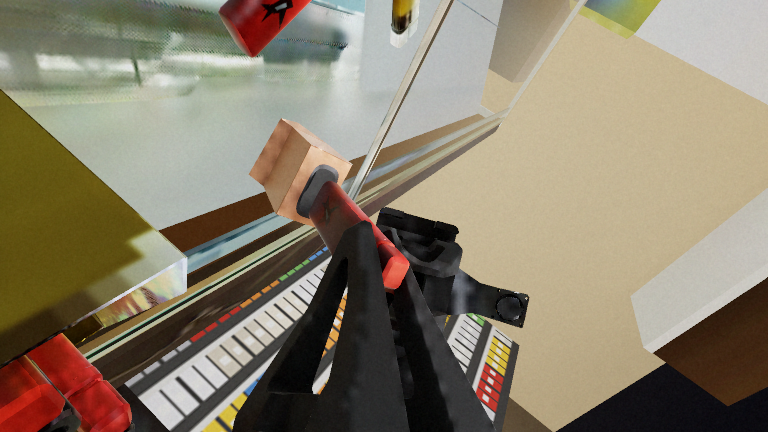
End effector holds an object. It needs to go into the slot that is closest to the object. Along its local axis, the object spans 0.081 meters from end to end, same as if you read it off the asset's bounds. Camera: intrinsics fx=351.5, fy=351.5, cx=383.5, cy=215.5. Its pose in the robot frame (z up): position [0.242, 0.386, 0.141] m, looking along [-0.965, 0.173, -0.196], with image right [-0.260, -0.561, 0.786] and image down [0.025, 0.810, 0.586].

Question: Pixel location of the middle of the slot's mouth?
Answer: (317, 192)
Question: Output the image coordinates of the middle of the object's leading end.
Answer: (323, 200)
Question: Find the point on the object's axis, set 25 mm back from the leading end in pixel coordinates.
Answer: (337, 220)
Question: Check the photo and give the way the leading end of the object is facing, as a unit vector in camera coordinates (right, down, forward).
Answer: [-0.42, -0.42, 0.81]
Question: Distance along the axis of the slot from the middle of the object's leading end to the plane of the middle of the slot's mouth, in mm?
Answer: 1.9 mm
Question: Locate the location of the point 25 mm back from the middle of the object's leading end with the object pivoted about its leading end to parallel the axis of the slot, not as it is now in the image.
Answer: (338, 220)
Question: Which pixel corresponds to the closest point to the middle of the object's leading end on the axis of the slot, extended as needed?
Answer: (318, 193)
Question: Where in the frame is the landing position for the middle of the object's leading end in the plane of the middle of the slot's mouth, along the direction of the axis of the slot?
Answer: (322, 198)
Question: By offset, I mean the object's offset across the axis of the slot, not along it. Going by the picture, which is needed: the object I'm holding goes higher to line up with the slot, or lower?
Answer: higher
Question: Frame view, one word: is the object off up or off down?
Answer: down
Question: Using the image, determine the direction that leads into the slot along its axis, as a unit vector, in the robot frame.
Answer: [-0.68, 0.05, -0.74]
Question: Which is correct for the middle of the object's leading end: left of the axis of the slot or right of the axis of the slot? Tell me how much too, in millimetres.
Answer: 2.1 mm right
